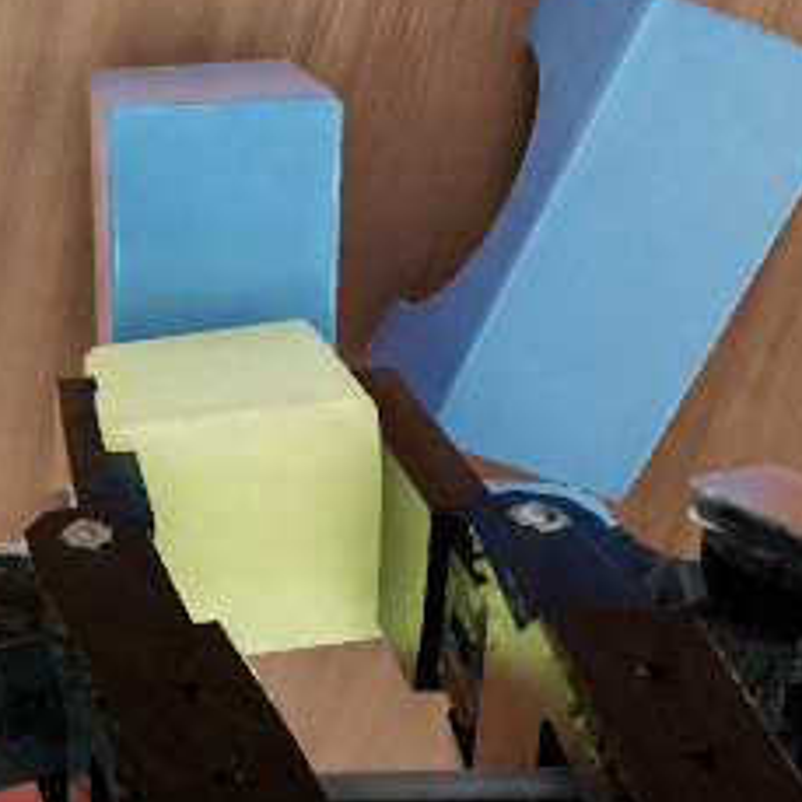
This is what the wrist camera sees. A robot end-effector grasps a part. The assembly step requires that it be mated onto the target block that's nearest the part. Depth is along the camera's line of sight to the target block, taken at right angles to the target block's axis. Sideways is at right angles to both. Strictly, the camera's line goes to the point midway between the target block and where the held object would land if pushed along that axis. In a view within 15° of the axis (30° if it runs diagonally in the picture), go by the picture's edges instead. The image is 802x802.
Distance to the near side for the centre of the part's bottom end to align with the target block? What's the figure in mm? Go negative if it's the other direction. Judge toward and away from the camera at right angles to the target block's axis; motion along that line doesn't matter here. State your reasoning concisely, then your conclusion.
Leading end at (208, 436), target block at (224, 339)
Gap along the axis ≈ 1.0 mm
Pushed straight on, it lands at (206, 433)
Its miss has a component of 78.8 px to the far side
Scale that way ≈ 7.19 px/mm
Offset = 78.8 / 7.19 = 11.0 mm
=> 11.0
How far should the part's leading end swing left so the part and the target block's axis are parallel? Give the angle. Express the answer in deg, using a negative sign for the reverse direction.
-1
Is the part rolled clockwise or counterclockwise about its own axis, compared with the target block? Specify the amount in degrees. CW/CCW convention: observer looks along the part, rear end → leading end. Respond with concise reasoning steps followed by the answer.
Across its leading end, its midline runs from (95, 452) to (321, 420)
Matched to the target block, that would run from (94, 443) to (321, 429)
So it's rolled about 5° counterclockwise
=> counterclockwise, 5°
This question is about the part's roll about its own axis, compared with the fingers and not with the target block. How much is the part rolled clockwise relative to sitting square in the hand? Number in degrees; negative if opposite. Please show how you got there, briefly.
Across its leading end, its midline runs from (95, 452) to (321, 420)
Square in the fingers, that would run from (94, 440) to (321, 432)
So it's rolled about 7° counterclockwise
=> -7
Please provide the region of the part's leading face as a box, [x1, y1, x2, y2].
[81, 313, 329, 553]
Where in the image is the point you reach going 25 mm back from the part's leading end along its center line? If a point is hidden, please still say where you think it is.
(246, 518)
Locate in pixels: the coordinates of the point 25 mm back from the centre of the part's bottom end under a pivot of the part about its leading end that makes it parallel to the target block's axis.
(245, 529)
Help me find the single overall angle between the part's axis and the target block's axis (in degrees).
3°
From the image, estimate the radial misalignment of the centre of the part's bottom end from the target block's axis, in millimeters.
13.0 mm
